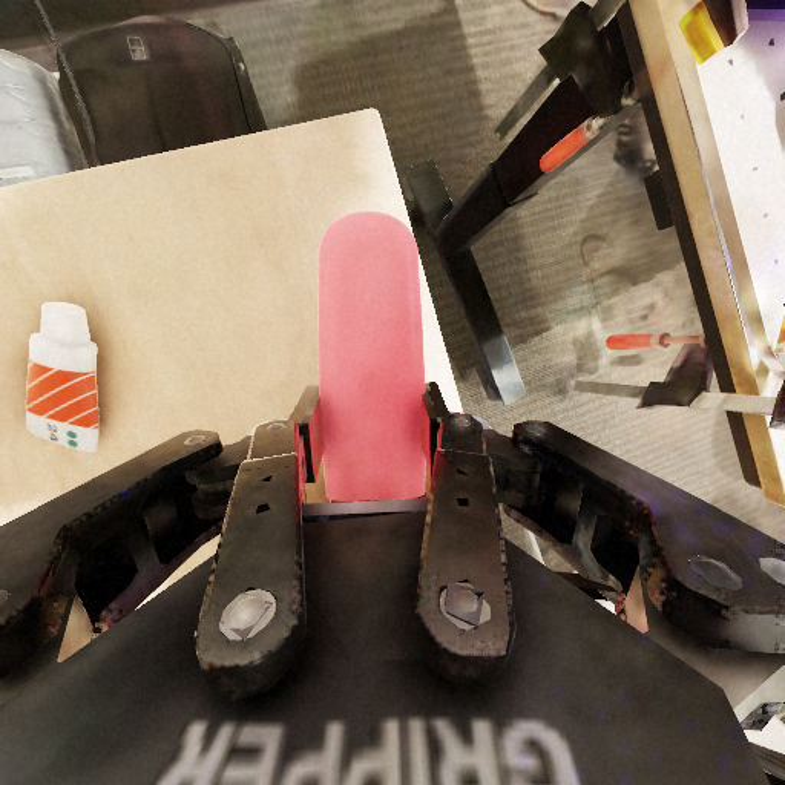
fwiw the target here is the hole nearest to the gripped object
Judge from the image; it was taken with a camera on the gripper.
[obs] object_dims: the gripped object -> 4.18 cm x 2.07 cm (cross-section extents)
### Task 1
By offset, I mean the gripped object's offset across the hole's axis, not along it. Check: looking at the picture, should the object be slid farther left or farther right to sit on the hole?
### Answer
Farther right
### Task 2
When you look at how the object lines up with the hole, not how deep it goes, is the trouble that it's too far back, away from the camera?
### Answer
No
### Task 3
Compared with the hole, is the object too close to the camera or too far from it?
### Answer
Too close
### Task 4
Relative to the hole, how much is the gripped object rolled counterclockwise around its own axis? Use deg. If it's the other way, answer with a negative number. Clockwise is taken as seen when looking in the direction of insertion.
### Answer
-8
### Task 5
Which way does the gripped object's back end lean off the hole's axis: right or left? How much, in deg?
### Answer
0°
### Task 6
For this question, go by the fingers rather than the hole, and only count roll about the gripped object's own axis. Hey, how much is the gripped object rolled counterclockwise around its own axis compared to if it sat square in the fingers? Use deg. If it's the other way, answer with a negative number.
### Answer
0
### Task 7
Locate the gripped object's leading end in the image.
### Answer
[375, 485]
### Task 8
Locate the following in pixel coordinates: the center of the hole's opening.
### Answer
[380, 484]
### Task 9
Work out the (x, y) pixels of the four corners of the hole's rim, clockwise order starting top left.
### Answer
[328, 474], [422, 464], [437, 496], [329, 509]
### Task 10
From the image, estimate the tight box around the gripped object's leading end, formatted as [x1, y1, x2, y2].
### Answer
[323, 470, 426, 502]
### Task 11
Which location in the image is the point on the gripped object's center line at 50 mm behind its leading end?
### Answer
[372, 375]
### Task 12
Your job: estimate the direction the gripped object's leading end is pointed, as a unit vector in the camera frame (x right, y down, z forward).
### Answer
[0.01, 0.94, 0.34]
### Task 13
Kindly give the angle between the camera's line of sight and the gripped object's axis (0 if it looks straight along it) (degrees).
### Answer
54°
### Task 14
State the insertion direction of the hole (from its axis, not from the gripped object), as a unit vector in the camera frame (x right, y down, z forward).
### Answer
[0.00, 0.93, 0.36]
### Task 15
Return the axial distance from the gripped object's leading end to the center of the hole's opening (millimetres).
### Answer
1 mm
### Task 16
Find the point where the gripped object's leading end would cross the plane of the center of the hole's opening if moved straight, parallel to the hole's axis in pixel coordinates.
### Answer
[375, 487]
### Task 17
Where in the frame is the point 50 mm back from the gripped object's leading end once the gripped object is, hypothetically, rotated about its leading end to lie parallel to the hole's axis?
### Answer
[373, 376]
